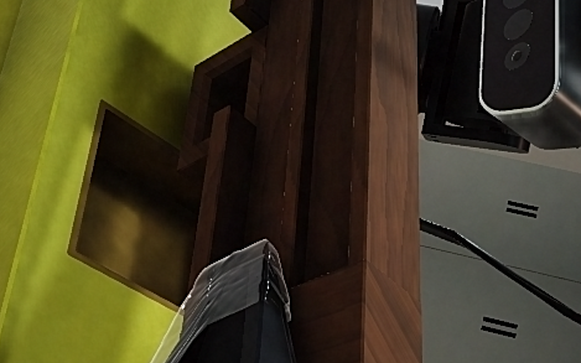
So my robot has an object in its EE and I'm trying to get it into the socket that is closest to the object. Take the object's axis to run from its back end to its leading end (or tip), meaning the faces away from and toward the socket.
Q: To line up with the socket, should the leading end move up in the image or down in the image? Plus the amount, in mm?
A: down, 3.7 mm

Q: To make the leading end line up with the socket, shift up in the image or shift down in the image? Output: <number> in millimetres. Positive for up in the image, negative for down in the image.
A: -3.7

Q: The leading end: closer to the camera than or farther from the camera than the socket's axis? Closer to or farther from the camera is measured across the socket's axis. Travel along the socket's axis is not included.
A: farther

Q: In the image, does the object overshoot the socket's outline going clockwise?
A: Yes.

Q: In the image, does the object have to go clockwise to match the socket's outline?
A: No.

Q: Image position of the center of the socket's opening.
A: (165, 220)

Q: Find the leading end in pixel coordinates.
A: (240, 160)

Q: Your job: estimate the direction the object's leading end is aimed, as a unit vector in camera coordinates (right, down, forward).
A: [-0.76, 0.36, 0.55]

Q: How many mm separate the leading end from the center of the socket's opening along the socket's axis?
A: 3.4 mm

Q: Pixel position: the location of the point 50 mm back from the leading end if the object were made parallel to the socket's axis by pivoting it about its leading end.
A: (443, 54)

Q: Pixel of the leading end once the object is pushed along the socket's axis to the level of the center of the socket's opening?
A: (228, 166)
